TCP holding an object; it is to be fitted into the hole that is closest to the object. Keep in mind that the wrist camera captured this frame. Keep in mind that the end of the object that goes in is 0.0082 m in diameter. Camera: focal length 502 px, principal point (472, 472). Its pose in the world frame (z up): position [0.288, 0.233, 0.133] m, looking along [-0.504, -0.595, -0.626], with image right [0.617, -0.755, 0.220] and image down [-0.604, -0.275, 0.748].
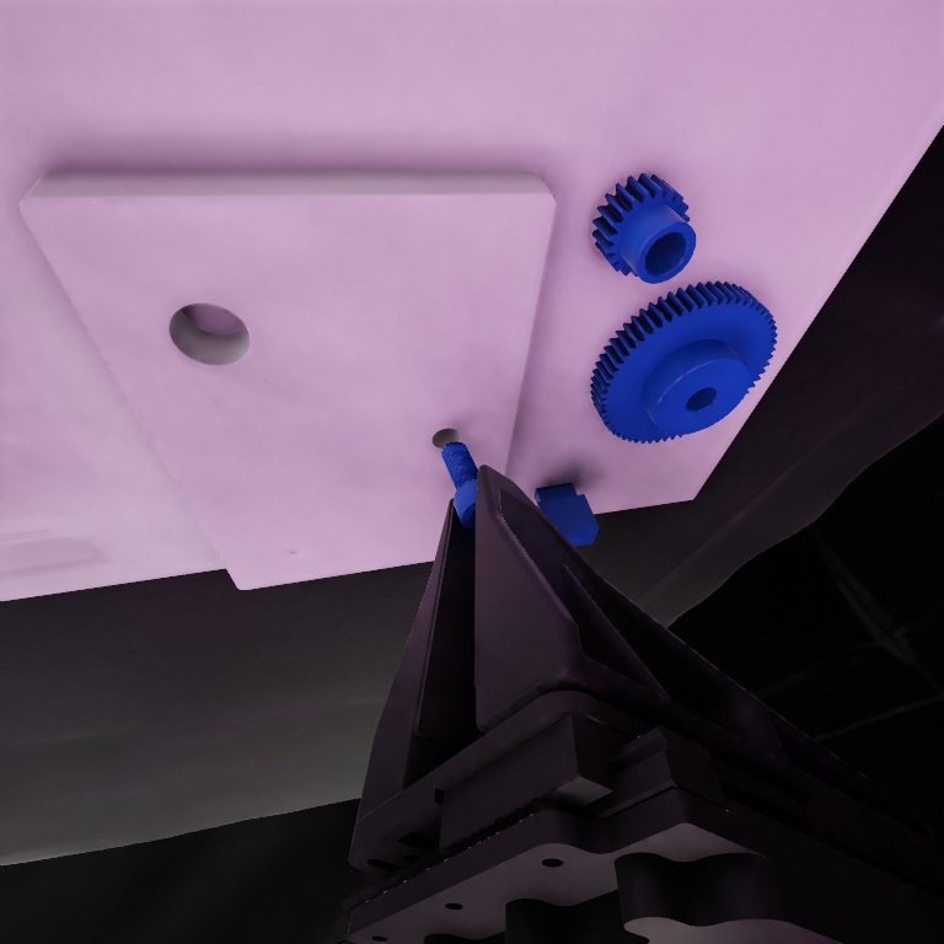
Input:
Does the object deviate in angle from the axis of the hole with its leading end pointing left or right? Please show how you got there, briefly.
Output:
Leading end at (453, 450)
20 mm back along its center line: (474, 494)
If it were straight, that would be at (467, 500)
The difference has a component of 8.1 px right
At about 3.47 px/mm, that's 8.1 / 3.47 = 2.3 mm
Its rear end leans asin(2.3 / 20) = 7° that way, so its leading end points left
=> Left
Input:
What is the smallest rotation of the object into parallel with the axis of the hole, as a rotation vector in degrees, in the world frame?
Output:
[-1, -9, 0]
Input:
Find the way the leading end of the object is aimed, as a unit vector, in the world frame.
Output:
[-0.15, 0.01, -0.99]
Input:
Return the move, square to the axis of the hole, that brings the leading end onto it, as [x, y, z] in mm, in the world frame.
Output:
[-2.1, -0.4, 0.0]
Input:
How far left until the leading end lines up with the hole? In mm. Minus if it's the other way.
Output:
1.2
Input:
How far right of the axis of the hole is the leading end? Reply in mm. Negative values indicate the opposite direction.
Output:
1.2
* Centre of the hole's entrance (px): (446, 439)
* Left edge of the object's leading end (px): (441, 455)
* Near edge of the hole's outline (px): (444, 429)
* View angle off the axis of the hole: 47 deg
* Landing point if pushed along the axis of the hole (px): (449, 434)
